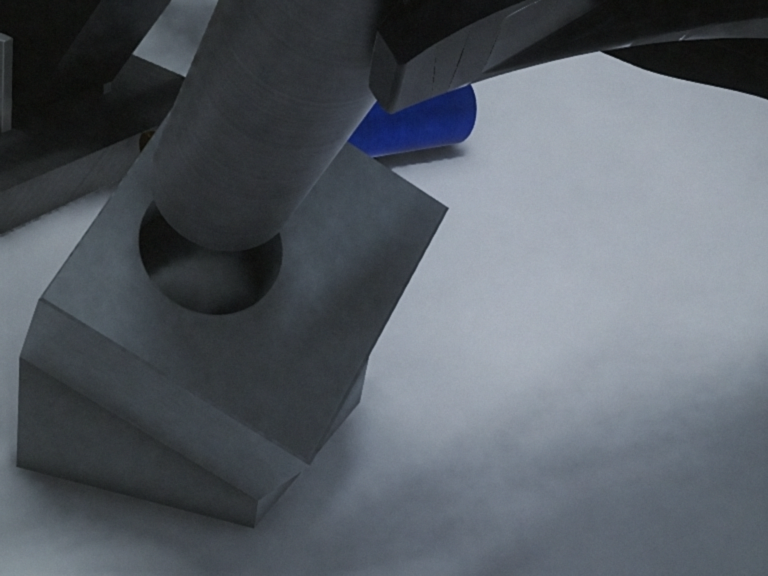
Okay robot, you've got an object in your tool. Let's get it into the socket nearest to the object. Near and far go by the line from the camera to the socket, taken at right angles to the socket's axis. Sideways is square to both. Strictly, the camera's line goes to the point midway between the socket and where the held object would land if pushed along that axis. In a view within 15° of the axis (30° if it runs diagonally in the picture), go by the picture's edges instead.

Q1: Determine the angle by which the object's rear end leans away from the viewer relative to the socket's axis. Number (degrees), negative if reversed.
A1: -1
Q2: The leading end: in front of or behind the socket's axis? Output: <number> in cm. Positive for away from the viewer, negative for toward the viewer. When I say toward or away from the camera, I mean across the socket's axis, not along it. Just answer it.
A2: 0.56
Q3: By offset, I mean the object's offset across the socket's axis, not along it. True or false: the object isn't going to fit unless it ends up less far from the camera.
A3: True
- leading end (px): (222, 184)
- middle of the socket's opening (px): (211, 245)
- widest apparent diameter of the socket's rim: 148 px
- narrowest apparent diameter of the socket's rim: 133 px
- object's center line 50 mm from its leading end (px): (293, 60)
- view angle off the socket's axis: 24 degrees
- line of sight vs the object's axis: 26 degrees
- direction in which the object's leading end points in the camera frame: [-0.33, 0.31, 0.89]
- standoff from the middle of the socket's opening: 1.39 cm
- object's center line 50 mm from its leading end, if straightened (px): (296, 58)
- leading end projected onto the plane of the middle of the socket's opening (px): (206, 211)
